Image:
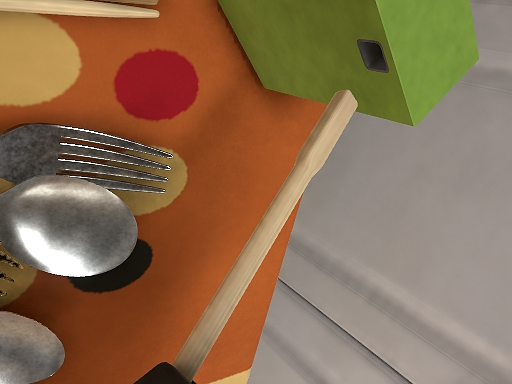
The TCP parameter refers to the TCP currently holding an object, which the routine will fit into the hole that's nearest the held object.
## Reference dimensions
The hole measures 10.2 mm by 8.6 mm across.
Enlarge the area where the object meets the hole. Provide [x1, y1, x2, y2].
[260, 20, 440, 200]
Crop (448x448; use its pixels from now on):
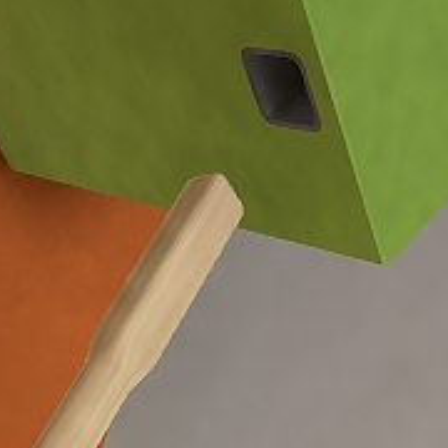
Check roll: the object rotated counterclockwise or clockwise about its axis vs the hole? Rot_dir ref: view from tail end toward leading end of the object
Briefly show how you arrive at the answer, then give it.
Across its leading end, its midline runs from [205, 170] to [232, 212]
Matched to the hole, that would run from [209, 169] to [228, 212]
So it's rolled about 10° counterclockwise
Answer: Counterclockwise
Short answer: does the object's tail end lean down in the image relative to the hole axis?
Yes
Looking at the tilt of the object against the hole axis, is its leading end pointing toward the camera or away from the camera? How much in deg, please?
Away, 11°
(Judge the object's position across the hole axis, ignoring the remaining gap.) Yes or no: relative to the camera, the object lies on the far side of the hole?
Yes
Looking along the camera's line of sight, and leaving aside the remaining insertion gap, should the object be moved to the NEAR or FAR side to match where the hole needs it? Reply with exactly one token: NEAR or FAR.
NEAR
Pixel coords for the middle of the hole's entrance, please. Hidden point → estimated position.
[280, 90]
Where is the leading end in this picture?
[219, 191]
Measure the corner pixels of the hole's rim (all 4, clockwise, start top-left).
[243, 52], [296, 57], [318, 127], [266, 119]
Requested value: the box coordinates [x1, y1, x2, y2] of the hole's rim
[243, 52, 318, 127]
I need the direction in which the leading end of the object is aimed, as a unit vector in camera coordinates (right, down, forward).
[0.49, -0.77, 0.41]
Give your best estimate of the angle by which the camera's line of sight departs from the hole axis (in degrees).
55°
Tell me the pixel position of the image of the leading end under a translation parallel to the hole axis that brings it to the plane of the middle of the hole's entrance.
[287, 124]
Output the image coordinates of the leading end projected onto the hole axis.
[210, 157]
